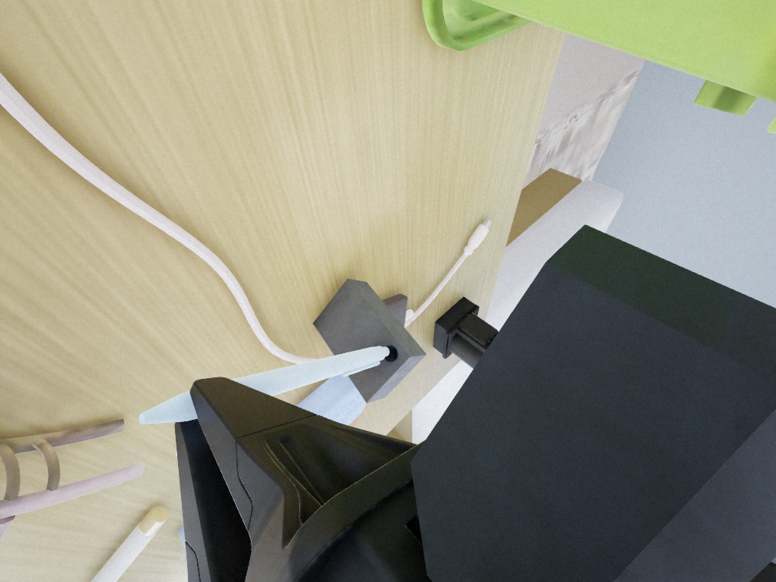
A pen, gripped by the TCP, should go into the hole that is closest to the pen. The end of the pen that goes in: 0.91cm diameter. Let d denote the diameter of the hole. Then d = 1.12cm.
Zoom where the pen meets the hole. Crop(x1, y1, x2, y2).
crop(330, 290, 430, 390)
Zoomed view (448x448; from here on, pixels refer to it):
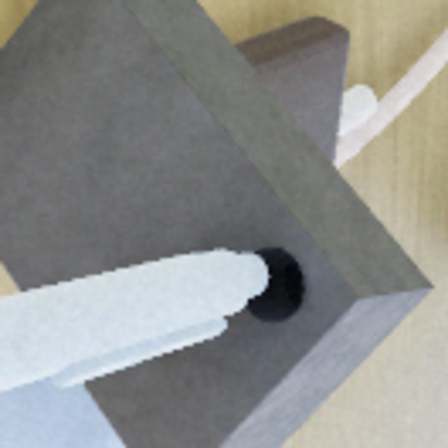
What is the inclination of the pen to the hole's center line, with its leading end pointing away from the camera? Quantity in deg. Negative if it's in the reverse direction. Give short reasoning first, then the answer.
Leading end at (249, 274)
50 mm back along its center line: (56, 327)
If it were straight, that would be at (23, 301)
The difference has a component of 29.1 px nearer to the camera
At about 6.43 px/mm, that's 29.1 / 6.43 = 4.5 mm
Its rear end leans asin(4.5 / 50) = 5° that way, so its leading end points further from the camera
=> 5
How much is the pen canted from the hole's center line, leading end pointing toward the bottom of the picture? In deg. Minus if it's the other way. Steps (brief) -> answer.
Leading end at (249, 274)
50 mm back along its center line: (56, 327)
If it were straight, that would be at (23, 301)
The difference has a component of 30.5 px toward the bottom of the picture
At about 8.52 px/mm, that's 30.5 / 8.52 = 3.6 mm
Its rear end leans asin(3.6 / 50) = 4° that way, so its leading end points toward the top of the picture
=> -4
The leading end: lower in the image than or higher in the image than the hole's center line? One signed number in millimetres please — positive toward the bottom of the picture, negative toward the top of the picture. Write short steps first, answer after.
Leading end at (249, 274), hole at (271, 284)
Gap along the axis ≈ 1.5 mm
Pushed straight in, it lands at (254, 274)
Its miss has a component of 12.5 px toward the top of the picture
Scale that way ≈ 6.88 px/mm
Offset = 12.5 / 6.88 = 1.8 mm
=> -1.8
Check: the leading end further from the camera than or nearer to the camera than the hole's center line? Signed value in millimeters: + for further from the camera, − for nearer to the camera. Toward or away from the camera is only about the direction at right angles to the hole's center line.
2.7
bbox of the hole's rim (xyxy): [239, 246, 304, 323]
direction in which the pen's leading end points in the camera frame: [0.45, 0.03, 0.89]
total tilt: 7°
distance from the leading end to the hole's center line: 3.3 mm
